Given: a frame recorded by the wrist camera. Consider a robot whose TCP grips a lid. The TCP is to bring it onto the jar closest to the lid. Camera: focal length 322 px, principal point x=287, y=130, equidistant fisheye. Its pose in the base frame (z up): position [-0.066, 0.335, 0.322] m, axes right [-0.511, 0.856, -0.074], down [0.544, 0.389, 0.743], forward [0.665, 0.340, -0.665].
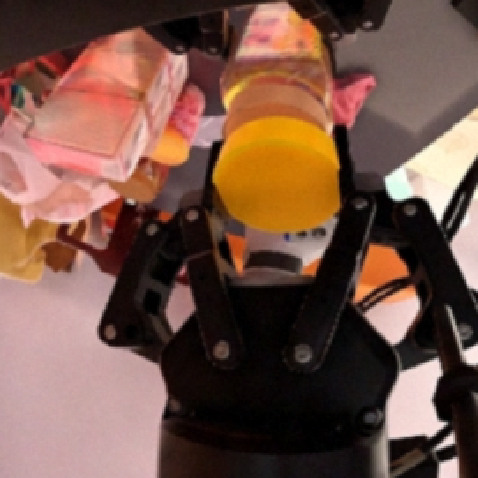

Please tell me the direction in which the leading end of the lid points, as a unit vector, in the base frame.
[0.20, 0.10, -0.97]
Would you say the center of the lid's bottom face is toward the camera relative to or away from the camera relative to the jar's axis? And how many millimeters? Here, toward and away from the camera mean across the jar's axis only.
toward, 1 mm
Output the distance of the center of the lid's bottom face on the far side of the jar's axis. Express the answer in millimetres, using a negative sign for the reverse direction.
-1
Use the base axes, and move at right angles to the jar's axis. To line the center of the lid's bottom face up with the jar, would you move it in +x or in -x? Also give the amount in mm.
+x, 3 mm
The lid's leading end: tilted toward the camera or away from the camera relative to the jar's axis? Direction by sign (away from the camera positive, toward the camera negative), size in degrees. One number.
13
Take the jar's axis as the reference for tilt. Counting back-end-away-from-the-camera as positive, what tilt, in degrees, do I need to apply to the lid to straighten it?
13 degrees
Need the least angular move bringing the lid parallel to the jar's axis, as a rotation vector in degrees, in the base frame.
[-6, 12, 0]
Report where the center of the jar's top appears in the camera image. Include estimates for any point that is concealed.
x=274, y=141
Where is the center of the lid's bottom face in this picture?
x=281, y=169
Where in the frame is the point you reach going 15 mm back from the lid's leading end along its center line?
x=278, y=192
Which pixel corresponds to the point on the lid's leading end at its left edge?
x=219, y=161
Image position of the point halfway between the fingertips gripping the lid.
x=281, y=139
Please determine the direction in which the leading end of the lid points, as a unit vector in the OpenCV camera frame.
[0.06, -0.57, 0.82]
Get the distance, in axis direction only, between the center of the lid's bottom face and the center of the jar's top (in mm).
17 mm
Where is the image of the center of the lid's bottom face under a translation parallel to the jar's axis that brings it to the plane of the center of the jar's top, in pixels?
x=284, y=141
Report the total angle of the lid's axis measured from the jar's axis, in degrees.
13°
